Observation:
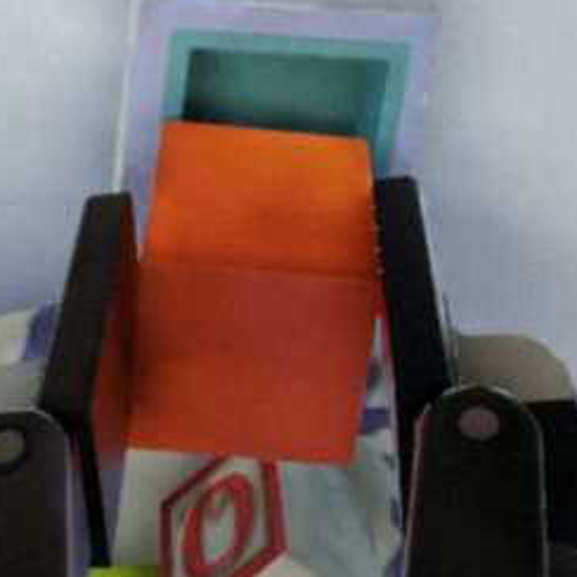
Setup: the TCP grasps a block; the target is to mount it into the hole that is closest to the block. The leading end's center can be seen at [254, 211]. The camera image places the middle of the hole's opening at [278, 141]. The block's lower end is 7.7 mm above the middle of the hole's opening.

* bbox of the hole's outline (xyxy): [168, 47, 390, 228]
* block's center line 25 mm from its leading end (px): [250, 341]
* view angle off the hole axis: 34°
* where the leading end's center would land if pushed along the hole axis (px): [250, 179]
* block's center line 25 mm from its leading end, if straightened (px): [270, 337]

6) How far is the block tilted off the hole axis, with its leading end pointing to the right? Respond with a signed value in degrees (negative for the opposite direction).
6

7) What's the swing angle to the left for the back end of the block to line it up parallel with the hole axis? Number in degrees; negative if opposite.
-6

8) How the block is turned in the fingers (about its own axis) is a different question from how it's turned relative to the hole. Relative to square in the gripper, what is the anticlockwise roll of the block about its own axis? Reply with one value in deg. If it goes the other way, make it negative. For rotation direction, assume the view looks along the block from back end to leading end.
-10

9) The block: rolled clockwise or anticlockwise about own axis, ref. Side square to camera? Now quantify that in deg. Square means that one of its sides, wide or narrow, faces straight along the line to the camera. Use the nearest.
clockwise, 5°

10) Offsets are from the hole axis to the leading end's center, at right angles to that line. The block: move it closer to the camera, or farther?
Closer

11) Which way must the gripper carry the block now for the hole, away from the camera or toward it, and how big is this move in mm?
Toward the camera, 6 mm.
